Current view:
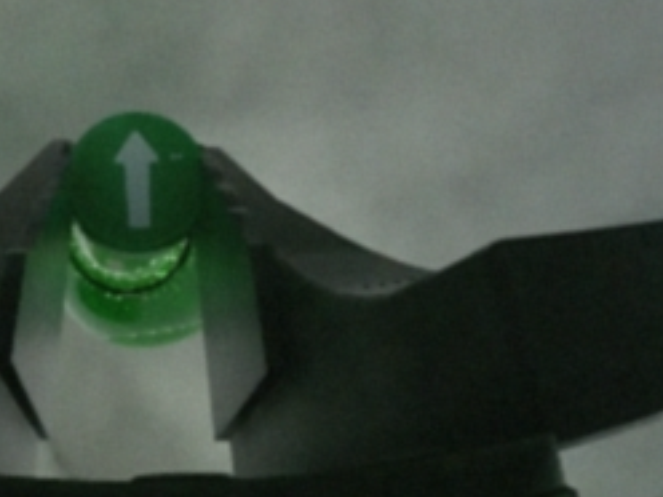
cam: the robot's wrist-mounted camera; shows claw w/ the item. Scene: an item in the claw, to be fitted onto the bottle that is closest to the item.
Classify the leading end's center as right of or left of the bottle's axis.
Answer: Right
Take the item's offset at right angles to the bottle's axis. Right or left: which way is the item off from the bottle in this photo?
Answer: It's off to the right.
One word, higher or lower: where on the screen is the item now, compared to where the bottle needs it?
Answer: higher
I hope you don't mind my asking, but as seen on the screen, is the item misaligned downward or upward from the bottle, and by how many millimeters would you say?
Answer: Upward, 7 mm
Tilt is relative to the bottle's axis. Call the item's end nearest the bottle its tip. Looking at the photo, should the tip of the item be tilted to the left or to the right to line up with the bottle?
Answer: To the right.
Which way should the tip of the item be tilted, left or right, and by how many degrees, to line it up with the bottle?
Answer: Right, 5.8 degrees
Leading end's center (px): (135, 191)
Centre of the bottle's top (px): (123, 223)
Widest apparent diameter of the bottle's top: 112 px
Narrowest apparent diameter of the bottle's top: 109 px
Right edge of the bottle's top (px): (180, 222)
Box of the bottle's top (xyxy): [67, 169, 179, 279]
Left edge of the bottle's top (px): (67, 223)
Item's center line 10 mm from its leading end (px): (137, 182)
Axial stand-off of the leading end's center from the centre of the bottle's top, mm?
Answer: Unclear from nearly end-on: about 0 to 8 mm. A side view would settle it.
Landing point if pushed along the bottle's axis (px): (136, 193)
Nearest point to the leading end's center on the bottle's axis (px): (122, 221)
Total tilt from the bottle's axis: 5.8 degrees
